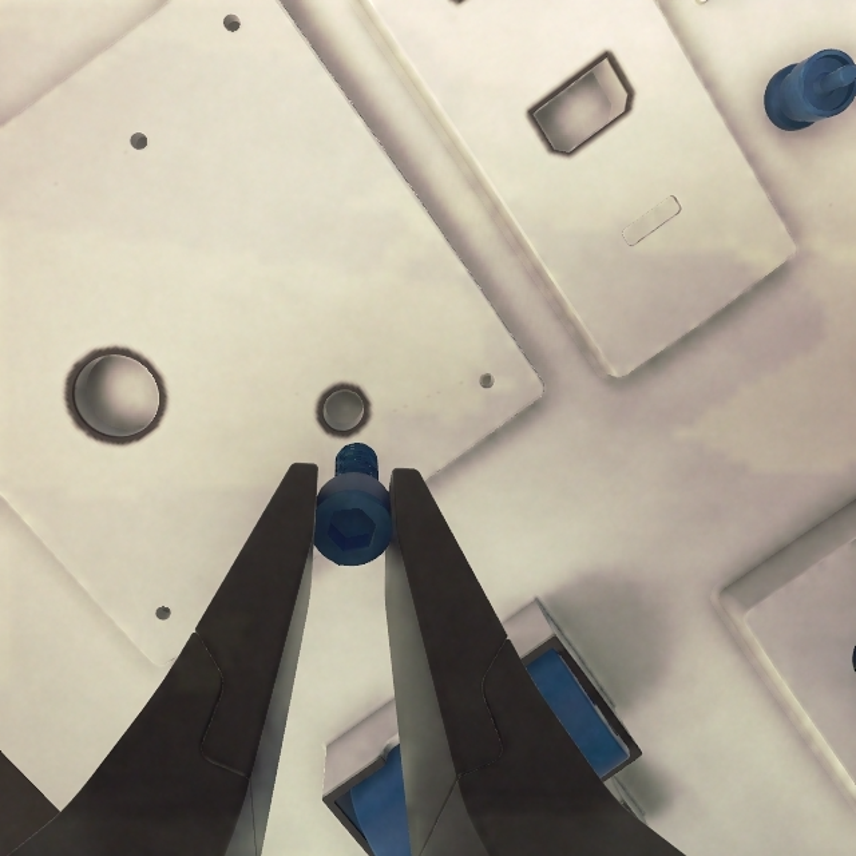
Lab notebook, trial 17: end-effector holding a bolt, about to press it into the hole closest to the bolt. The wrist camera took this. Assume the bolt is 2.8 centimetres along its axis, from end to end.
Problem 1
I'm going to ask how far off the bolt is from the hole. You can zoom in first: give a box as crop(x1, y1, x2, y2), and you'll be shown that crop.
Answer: crop(250, 310, 480, 540)
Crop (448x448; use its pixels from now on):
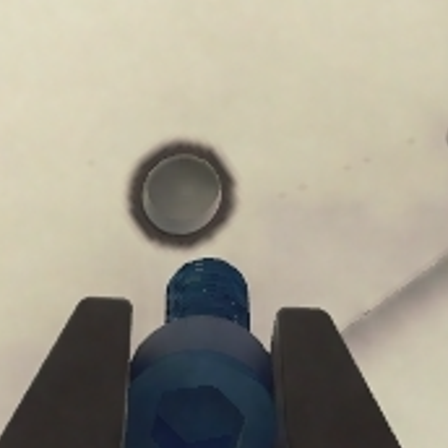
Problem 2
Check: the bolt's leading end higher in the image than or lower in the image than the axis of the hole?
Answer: Lower
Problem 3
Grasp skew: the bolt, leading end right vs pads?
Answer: Yes
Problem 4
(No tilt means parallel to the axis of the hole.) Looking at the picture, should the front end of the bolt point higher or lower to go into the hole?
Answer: lower
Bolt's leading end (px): (207, 294)
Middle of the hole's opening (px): (181, 195)
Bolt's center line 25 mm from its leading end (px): (200, 409)
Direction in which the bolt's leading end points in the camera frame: [-0.07, -0.32, 0.94]
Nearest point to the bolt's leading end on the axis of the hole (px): (174, 248)
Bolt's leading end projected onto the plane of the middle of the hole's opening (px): (208, 234)
